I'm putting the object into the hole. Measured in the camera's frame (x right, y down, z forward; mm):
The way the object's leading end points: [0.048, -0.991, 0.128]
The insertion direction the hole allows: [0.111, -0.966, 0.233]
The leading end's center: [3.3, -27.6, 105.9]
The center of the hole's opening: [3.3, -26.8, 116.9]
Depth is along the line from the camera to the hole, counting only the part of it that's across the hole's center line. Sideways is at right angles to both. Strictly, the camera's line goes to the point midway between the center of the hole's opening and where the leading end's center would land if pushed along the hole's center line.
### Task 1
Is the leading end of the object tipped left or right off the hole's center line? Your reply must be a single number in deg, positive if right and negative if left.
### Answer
-4
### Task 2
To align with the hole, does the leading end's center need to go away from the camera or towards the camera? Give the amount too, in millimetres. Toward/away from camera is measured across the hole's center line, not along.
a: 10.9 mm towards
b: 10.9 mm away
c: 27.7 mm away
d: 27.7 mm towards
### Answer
b
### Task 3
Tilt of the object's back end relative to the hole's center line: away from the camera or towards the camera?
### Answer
Away
